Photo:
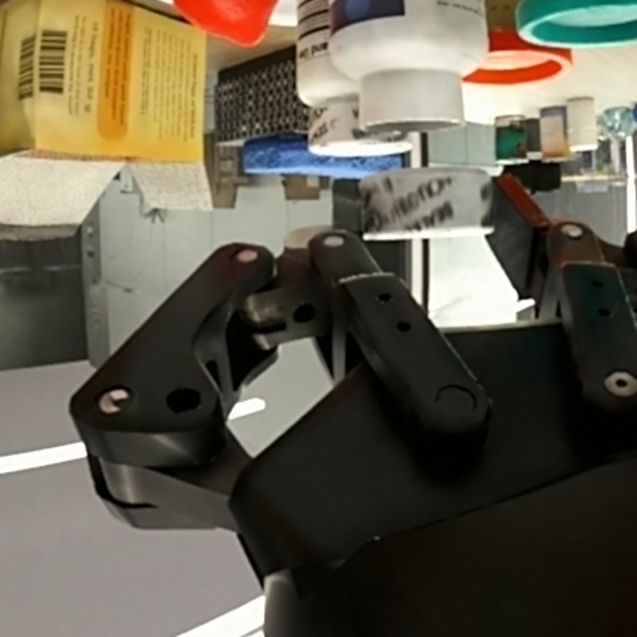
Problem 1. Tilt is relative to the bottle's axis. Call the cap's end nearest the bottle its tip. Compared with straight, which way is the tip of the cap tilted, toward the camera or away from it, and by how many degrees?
Away from the camera, 5°

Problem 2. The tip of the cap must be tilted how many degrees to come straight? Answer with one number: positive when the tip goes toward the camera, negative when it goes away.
+5°

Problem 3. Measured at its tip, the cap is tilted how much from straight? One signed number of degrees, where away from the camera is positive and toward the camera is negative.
+5°

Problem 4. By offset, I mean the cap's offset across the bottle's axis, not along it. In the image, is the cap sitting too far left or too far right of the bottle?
Right

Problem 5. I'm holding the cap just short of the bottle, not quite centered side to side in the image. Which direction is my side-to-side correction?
Leftward.

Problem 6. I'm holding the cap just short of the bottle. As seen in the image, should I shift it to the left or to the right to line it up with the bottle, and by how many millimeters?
To the left, 3 mm
